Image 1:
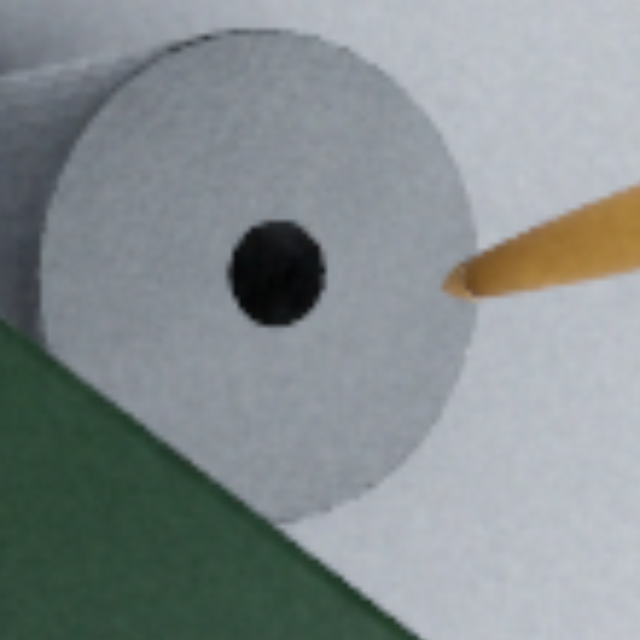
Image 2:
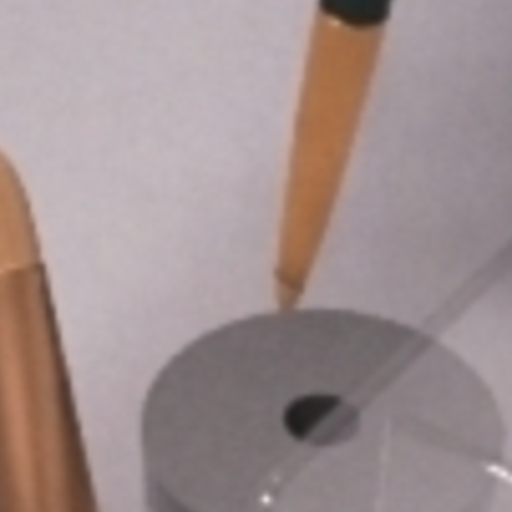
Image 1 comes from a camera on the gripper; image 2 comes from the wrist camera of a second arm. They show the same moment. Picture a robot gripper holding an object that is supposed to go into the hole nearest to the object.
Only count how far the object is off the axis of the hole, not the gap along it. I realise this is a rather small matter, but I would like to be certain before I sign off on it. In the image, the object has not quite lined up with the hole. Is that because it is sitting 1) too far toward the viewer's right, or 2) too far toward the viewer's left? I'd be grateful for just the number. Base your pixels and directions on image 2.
2

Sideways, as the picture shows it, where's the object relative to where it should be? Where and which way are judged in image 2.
Too far left

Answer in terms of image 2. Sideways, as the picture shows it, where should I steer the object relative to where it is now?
Further right

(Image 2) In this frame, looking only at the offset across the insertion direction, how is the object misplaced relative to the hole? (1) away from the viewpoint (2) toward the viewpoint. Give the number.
2

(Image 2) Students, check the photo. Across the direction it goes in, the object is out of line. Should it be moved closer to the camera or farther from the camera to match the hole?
Farther

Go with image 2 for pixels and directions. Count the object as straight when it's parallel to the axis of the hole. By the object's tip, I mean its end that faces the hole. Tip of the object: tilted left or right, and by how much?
Left by 7.3°

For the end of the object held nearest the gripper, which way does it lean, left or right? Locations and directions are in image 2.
right

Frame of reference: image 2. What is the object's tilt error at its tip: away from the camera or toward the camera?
The tip is off by 3.6° away from the camera.

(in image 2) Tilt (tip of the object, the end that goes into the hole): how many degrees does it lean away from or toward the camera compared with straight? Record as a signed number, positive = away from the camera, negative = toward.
3.6°

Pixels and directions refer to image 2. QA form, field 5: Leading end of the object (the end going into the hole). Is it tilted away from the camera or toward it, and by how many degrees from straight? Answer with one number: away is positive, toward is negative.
3.6°
